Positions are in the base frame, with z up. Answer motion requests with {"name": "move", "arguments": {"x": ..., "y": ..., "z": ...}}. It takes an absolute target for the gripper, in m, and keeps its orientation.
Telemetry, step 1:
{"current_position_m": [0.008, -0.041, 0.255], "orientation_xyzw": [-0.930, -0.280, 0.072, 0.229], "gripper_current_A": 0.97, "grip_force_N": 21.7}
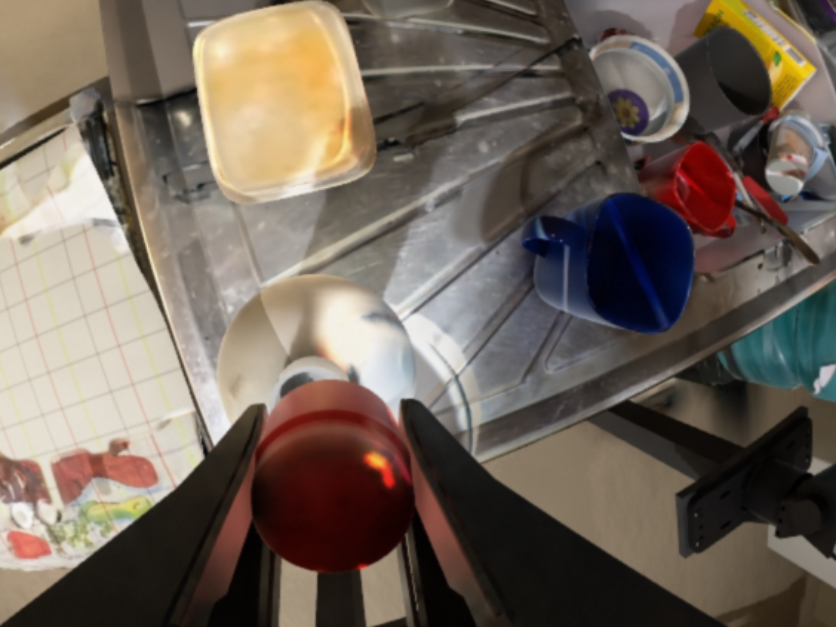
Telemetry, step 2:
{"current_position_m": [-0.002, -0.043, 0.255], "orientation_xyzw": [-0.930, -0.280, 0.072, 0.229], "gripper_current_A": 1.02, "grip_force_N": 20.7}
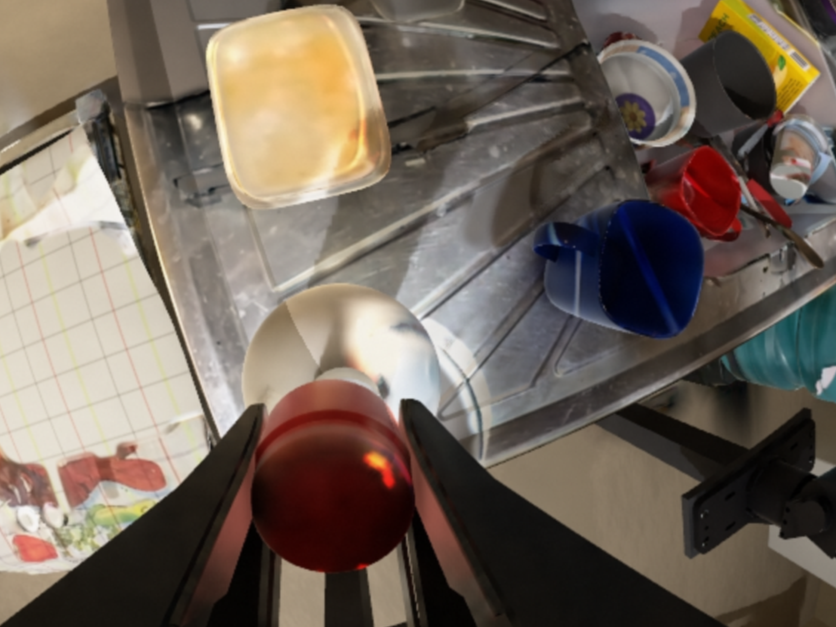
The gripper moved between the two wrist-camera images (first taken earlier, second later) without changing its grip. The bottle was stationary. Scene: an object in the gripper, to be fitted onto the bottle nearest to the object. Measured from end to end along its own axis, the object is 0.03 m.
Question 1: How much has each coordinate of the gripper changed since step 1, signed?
[-0.010, -0.002, 0.000]
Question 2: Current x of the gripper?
-0.002
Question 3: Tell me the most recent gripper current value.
1.02 A
